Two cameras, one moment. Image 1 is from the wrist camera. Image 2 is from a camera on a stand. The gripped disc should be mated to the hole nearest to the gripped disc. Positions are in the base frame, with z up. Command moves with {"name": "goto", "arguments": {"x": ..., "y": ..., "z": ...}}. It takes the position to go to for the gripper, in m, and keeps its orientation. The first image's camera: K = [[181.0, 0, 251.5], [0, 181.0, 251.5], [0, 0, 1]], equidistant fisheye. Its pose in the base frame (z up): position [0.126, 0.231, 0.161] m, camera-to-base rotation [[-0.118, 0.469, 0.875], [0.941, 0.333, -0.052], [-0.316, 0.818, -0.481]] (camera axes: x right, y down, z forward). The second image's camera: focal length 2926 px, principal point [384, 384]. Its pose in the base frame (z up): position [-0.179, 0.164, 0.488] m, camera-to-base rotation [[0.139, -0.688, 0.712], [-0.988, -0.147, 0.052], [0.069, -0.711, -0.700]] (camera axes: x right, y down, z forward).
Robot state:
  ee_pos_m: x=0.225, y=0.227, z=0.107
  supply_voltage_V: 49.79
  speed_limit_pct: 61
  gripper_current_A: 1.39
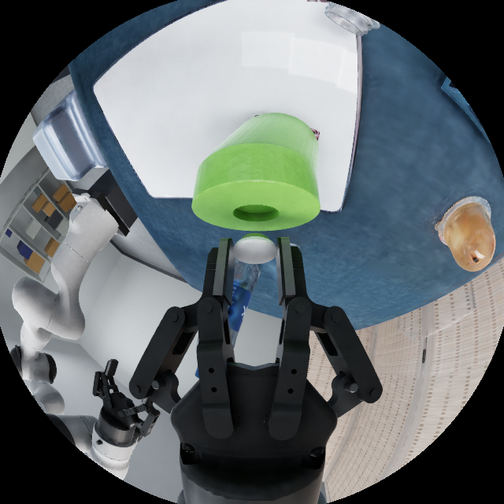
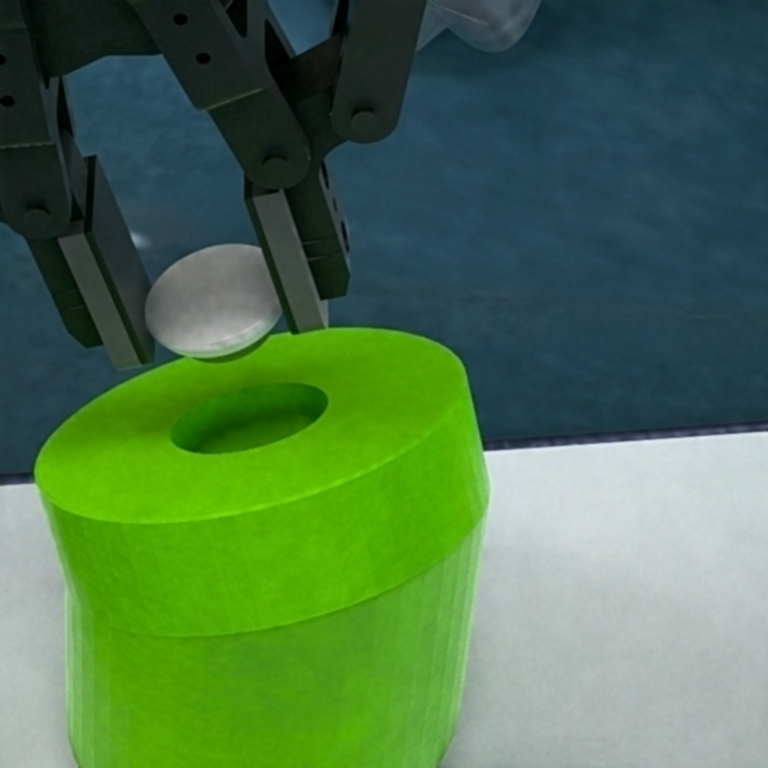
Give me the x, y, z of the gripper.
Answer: x=0.225, y=0.227, z=0.107
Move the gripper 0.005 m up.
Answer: {"name": "goto", "arguments": {"x": 0.225, "y": 0.227, "z": 0.112}}
